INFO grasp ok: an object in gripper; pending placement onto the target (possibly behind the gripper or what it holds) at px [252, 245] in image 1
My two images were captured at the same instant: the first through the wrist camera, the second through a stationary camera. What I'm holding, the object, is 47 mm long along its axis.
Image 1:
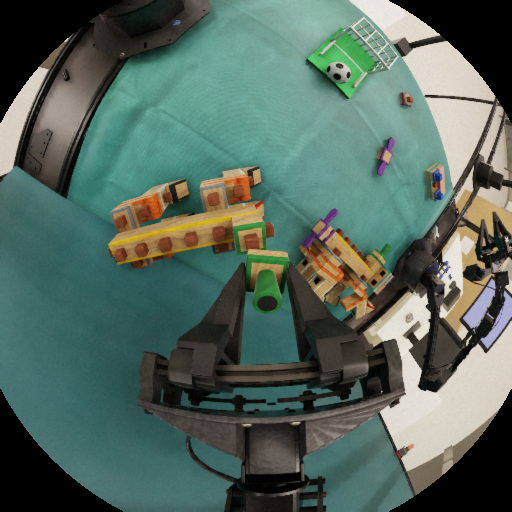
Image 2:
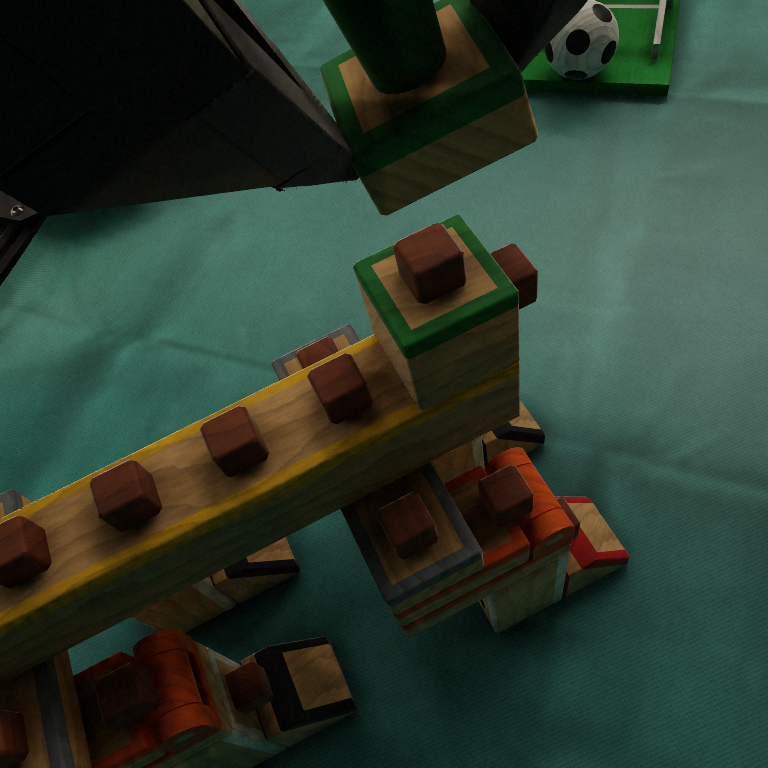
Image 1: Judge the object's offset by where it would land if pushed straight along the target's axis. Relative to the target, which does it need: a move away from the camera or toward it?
toward
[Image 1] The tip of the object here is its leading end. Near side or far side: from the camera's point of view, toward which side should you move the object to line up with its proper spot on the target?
Near side
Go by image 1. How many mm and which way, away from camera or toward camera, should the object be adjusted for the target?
4.4 mm toward the camera.
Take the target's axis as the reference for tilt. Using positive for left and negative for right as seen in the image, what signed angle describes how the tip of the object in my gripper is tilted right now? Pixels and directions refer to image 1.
-9°
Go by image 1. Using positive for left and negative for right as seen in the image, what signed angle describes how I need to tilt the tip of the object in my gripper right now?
9°
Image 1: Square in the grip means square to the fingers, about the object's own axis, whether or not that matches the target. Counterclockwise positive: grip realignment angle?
+9°
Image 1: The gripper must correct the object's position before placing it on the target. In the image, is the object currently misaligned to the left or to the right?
To the right
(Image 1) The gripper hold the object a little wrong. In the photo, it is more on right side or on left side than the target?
Right side
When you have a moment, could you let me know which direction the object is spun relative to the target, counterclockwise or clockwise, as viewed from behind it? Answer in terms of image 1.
Clockwise
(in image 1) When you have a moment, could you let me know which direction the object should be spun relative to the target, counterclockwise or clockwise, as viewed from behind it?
Counterclockwise
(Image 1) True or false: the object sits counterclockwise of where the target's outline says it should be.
False.
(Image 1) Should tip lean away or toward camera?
toward
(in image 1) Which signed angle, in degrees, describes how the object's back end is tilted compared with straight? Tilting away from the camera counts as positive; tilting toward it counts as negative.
-10°
